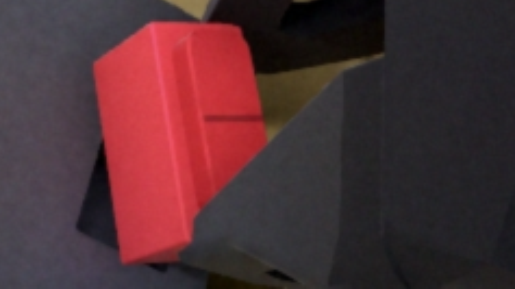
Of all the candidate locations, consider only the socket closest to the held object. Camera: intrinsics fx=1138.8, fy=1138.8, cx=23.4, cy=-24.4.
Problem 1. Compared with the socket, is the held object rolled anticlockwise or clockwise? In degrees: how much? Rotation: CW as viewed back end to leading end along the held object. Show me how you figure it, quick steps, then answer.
Across its leading end, its midline runs from (135,62) to (166,262)
Matched to the socket, that would run from (175,72) to (123,253)
So it's rolled about 27° anticlockwise
=> 27° anticlockwise
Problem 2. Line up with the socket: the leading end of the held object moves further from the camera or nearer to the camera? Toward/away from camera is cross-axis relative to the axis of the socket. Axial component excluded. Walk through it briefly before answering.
Leading end at (150,159), socket at (147,157)
Gap along the axis ≈ 2.0 mm
Pushed straight in, it lands at (144,162)
Its miss has a component of 5.4 px nearer to the camera
Scale that way ≈ 5.24 px/mm
Offset = 5.4 / 5.24 = 1.0 mm
=> Further
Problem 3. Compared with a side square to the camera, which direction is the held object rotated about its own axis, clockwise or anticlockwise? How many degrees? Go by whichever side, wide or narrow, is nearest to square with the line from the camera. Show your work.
Across its leading end, its midline runs from (135,62) to (166,262)
Square to the camera, that would run from (105,68) to (197,253)
So it's rolled about 21° clockwise
=> 21° clockwise
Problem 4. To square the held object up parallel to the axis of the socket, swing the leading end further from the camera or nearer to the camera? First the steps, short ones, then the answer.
If it were straight, the held object would be seen about 35° from end-on
It's seen about 32° from end-on
Its back end leans 35 - 32 = 3° nearer to the camera, so its leading end points further from the camera
=> Nearer
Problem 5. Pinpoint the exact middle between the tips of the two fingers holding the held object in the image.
(223,153)
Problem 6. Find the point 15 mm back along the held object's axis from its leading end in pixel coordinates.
(200,134)
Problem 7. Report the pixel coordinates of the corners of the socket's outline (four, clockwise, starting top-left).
(130,47), (212,92), (166,274), (74,229)
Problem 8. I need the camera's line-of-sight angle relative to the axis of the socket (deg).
35
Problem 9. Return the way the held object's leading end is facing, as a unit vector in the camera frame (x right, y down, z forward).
[-0.38, 0.37, 0.85]
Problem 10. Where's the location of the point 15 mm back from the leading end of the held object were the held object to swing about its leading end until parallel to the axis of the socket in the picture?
(204,134)
